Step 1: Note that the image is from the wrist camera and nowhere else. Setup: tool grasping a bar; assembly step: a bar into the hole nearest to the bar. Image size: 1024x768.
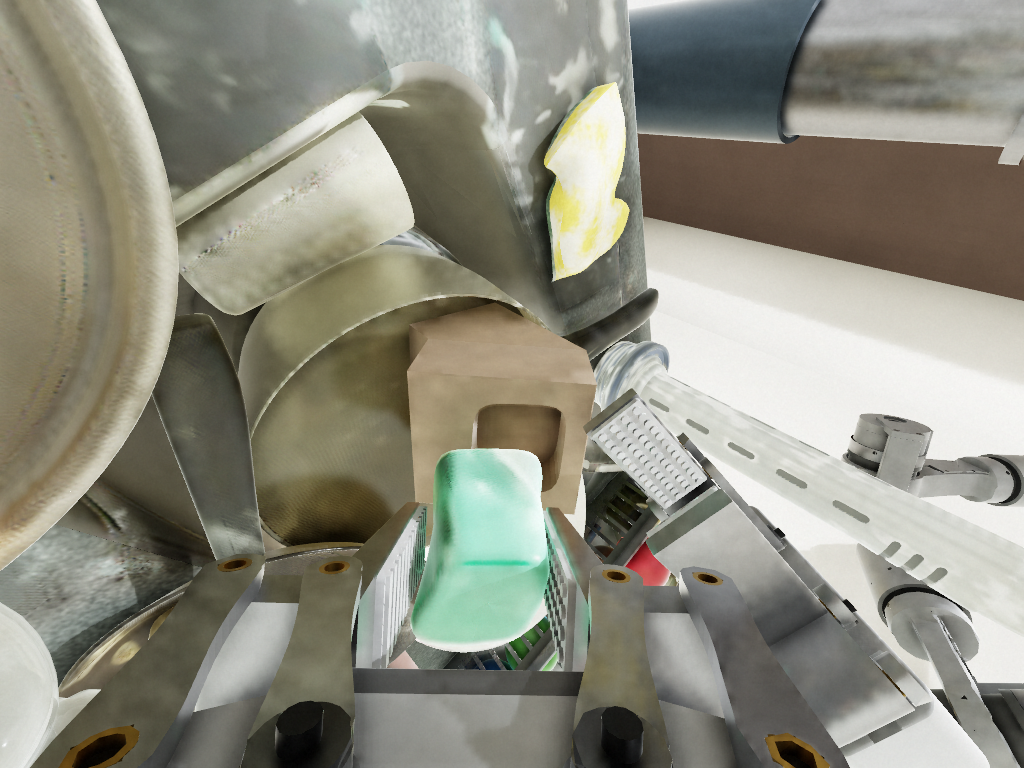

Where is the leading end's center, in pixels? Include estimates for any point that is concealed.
[486, 495]
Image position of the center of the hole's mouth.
[516, 450]
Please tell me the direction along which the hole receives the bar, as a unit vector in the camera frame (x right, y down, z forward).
[0.05, -0.45, 0.89]
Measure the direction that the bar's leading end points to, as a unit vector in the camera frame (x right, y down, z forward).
[-0.01, -0.51, 0.86]
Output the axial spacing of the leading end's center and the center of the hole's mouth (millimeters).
29
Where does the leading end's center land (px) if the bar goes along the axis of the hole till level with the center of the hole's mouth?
[493, 450]
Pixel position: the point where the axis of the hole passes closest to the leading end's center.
[513, 495]
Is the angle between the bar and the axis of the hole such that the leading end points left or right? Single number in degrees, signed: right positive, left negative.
-3
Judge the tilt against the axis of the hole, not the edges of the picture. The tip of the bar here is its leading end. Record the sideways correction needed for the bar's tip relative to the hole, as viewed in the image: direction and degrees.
Right, 3°
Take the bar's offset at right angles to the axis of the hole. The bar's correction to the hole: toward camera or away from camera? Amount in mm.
Toward camera, 1 mm.
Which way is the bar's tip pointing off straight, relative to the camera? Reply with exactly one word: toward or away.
toward
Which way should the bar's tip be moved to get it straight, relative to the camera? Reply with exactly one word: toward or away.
away
